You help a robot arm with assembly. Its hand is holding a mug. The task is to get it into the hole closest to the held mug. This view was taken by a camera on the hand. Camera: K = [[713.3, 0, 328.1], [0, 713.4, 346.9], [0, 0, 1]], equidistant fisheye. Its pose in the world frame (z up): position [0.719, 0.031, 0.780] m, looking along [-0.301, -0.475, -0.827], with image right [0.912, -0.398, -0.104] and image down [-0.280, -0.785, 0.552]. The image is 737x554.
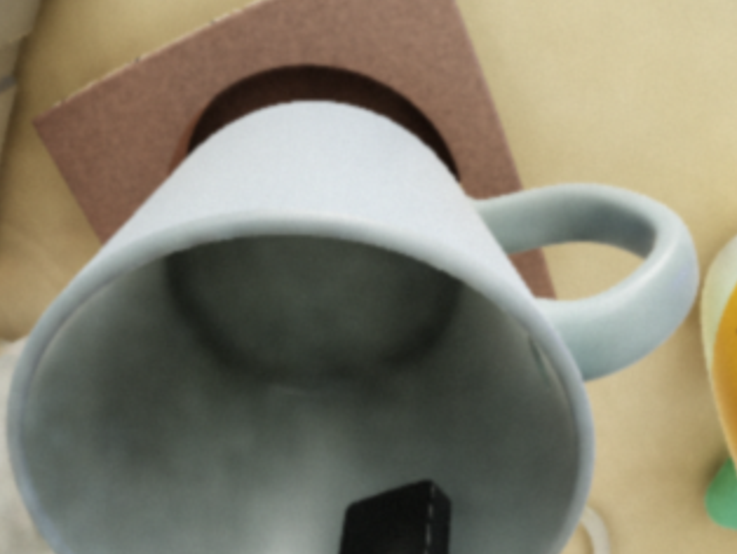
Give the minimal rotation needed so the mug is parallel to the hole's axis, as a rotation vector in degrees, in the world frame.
[0, -5, 0]
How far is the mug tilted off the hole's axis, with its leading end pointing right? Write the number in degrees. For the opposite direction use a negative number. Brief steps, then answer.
Leading end at (315, 253)
50 mm back along its center line: (305, 361)
If it were straight, that would be at (283, 368)
The difference has a component of 19.0 px right
At about 5.26 px/mm, that's 19.0 / 5.26 = 3.6 mm
Its tail end leans asin(3.6 / 50) = 4° that way, so its leading end points left
Answer: -4
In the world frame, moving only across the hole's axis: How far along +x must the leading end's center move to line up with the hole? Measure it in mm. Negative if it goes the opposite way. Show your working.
Move right ≈ -3.8 mm, along [0.78, -0.63, 0.00]
Move to the far side ≈ 0.9 mm, along [-0.63, -0.78, 0.00]
x: -3.8 × 0.78 + 0.9 × -0.63 = -3.5 mm
Answer: -3.5
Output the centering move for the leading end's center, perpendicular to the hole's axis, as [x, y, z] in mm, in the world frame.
[-3.5, 1.7, 0.0]
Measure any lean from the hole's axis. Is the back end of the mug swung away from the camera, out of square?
No
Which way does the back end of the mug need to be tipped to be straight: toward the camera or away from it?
The back end needs to be tipped away from the camera.
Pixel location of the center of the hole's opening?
(311, 213)
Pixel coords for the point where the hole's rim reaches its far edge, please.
(276, 334)
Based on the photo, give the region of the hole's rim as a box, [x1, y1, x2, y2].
[166, 65, 463, 340]
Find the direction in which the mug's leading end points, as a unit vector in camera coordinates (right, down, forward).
[0.02, -0.52, 0.85]
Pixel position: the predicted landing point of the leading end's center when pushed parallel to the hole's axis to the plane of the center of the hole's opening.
(325, 215)
